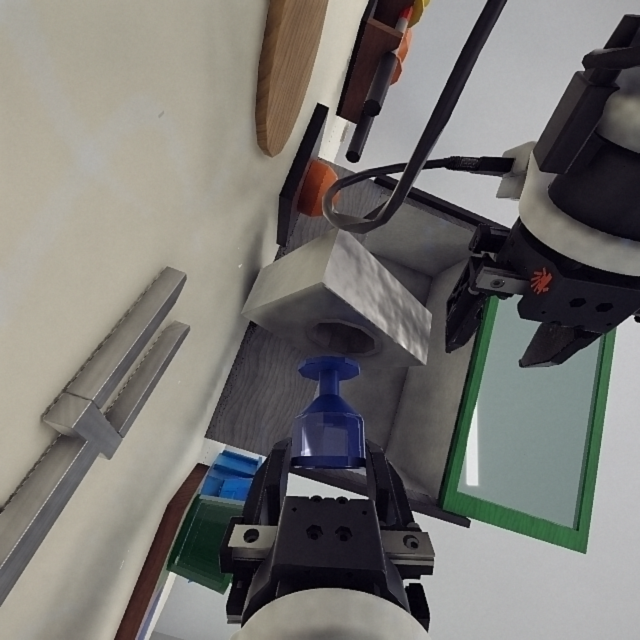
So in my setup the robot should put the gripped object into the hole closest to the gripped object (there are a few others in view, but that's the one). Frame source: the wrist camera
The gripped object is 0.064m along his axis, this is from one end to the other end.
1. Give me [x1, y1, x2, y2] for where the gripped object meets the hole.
[220, 320, 440, 540]
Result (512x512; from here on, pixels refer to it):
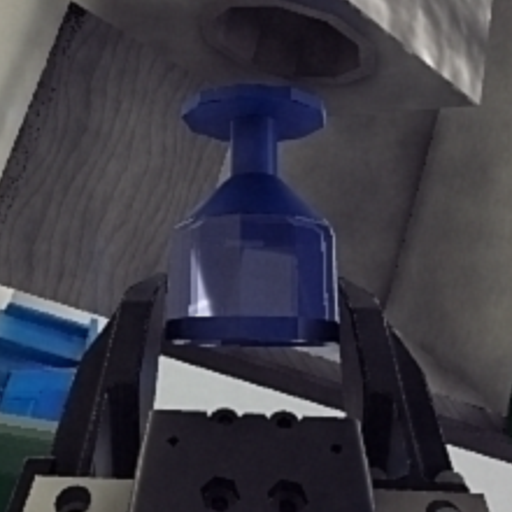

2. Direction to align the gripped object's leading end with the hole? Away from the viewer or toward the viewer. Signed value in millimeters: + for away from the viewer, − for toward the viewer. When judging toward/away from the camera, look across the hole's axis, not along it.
-18.4

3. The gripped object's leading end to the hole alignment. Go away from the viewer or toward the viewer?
toward

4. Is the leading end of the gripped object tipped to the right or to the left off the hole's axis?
left

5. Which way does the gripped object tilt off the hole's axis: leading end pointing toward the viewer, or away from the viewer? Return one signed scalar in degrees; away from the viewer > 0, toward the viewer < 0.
1

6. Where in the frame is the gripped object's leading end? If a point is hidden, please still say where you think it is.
[254, 109]

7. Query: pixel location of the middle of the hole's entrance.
[285, 44]

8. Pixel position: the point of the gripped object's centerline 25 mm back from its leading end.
[254, 192]

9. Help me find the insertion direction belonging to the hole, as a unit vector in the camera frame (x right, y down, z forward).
[0.27, -0.85, 0.45]

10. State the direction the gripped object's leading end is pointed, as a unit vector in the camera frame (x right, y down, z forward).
[0.02, -0.88, 0.47]

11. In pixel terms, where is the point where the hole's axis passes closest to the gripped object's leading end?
[272, 92]

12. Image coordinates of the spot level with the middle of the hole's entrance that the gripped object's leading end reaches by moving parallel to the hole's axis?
[266, 64]

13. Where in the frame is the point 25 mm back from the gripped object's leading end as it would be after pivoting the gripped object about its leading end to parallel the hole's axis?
[232, 189]

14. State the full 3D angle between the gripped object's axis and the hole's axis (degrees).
15°
